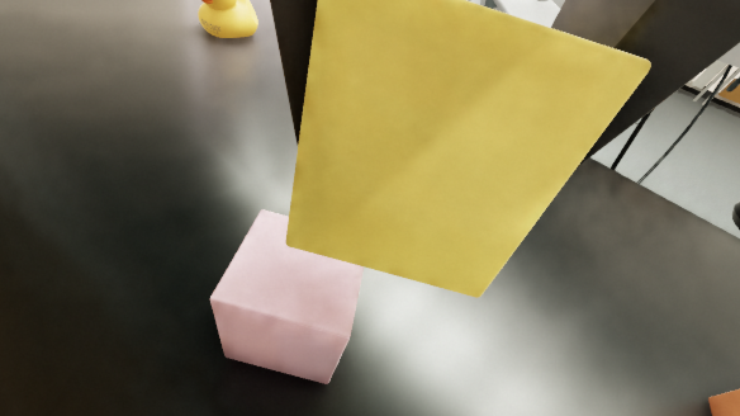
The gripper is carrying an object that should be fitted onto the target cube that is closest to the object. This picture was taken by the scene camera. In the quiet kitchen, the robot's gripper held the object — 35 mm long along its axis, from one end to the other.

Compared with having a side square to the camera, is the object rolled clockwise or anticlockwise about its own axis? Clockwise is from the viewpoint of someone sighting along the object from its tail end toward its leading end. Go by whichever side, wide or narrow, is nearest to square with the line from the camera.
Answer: anticlockwise

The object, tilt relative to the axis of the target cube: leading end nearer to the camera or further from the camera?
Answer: nearer

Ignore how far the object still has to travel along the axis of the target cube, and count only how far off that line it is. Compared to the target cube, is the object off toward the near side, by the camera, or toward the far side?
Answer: Toward the near side, 1.5 mm.

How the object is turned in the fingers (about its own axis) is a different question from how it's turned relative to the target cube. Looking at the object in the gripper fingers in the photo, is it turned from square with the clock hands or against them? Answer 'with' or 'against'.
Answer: against

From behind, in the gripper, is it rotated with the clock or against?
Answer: against

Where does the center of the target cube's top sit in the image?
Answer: [300, 264]

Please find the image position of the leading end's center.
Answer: [385, 224]

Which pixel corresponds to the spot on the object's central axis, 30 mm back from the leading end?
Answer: [448, 57]

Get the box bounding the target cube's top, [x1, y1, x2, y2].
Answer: [206, 207, 370, 338]

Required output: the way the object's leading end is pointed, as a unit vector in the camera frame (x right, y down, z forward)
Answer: [-0.23, 0.74, 0.64]

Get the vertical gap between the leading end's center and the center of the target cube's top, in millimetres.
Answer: 22.2 mm

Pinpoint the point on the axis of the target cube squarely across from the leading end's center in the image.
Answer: [308, 198]

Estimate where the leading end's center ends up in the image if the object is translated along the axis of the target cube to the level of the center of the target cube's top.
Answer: [361, 284]
